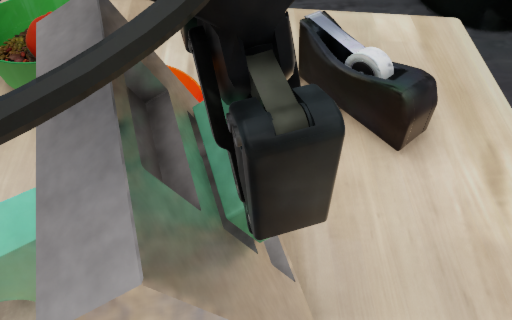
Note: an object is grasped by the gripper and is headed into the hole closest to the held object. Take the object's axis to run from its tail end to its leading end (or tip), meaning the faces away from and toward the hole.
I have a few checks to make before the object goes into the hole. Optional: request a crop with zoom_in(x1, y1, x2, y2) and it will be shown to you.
zoom_in(100, 60, 360, 320)
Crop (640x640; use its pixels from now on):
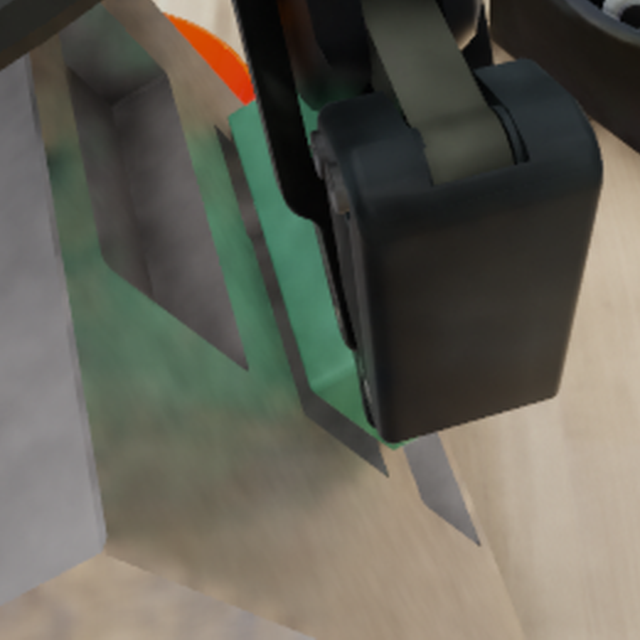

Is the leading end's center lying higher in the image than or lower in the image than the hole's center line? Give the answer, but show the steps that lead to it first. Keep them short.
Leading end at (306, 280), hole at (299, 295)
Gap along the axis ≈ 1.8 mm
Pushed straight in, it lands at (299, 284)
Its miss has a component of 10.2 px up in the image
Scale that way ≈ 4.6 px/mm
Offset = 10.2 / 4.6 = 2.2 mm
Answer: Higher

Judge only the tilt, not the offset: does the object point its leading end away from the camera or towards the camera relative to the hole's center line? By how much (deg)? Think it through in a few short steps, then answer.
If it were straight, the object would be seen about 76° from end-on
It's seen about 75° from end-on
Its tail end leans 76 - 75 = 1° towards the camera, so its leading end points away from the camera
Answer: 1 deg away

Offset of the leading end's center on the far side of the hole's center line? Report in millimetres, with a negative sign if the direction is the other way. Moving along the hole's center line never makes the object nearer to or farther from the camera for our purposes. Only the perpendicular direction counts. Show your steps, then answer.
Leading end at (306, 280), hole at (299, 295)
Gap along the axis ≈ 1.8 mm
Pushed straight in, it lands at (299, 284)
Its miss has a component of 5.5 px away from the camera
Scale that way ≈ 1.13 px/mm
Offset = 5.5 / 1.13 = 4.9 mm
Answer: 4.9

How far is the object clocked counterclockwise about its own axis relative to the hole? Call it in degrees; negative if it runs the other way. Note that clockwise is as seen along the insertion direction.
1

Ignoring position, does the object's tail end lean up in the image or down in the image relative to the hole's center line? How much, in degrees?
1 deg up
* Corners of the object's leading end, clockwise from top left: (222, 116), (304, 198), (394, 453), (308, 392)
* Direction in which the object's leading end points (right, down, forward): [-0.86, 0.48, 0.18]
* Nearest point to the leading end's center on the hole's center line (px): (306, 291)
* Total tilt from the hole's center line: 2 deg
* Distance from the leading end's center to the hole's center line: 5.4 mm
